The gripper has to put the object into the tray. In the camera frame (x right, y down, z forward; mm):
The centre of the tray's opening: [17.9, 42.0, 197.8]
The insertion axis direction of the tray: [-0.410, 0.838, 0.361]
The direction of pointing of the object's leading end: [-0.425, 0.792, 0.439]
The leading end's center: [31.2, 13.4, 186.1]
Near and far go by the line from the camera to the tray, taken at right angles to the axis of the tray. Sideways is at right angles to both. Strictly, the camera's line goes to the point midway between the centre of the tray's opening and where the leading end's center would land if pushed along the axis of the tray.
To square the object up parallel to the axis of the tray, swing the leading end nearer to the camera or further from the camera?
nearer

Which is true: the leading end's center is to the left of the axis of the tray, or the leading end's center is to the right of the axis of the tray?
left

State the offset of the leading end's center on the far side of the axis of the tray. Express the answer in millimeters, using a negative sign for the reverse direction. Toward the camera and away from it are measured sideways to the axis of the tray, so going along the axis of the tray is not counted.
0.3

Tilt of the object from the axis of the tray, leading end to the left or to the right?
left
